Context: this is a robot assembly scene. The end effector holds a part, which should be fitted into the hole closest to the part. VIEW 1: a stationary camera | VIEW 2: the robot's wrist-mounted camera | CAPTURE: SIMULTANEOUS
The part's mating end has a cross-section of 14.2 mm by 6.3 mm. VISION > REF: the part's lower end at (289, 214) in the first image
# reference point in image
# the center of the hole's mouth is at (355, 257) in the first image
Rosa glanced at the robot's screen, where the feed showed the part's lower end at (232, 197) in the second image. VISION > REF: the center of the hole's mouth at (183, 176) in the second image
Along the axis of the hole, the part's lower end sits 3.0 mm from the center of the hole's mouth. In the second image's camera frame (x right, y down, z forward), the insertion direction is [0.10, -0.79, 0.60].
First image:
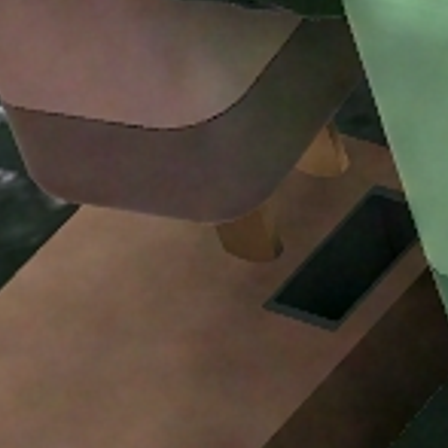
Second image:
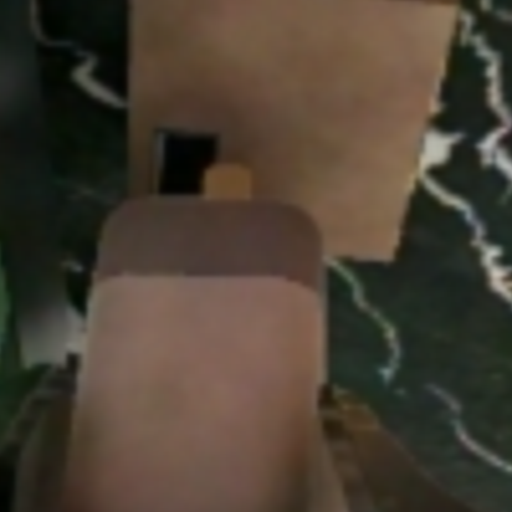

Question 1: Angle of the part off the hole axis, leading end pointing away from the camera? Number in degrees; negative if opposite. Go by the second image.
-2
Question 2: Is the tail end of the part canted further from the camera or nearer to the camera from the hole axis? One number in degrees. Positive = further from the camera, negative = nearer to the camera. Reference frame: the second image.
2
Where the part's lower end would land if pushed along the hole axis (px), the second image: (234, 182)
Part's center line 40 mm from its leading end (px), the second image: (208, 447)
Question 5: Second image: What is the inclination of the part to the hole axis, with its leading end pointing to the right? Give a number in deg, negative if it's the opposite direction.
-1
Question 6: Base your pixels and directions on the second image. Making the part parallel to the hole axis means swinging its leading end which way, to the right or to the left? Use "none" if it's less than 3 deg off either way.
none
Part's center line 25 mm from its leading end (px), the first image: (215, 12)
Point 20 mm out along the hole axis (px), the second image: (166, 285)
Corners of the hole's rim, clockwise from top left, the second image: (156, 133), (214, 139), (208, 216), (154, 210)
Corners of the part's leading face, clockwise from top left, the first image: (299, 162), (353, 171), (280, 267), (225, 258)
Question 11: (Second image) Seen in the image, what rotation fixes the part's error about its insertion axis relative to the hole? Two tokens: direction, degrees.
clockwise 8
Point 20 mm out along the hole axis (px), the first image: (296, 100)
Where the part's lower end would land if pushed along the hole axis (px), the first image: (298, 237)
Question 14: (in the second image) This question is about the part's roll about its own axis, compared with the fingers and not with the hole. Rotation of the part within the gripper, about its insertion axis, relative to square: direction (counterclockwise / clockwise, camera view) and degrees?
counterclockwise, 6°
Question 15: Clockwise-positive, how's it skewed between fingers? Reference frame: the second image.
-6°
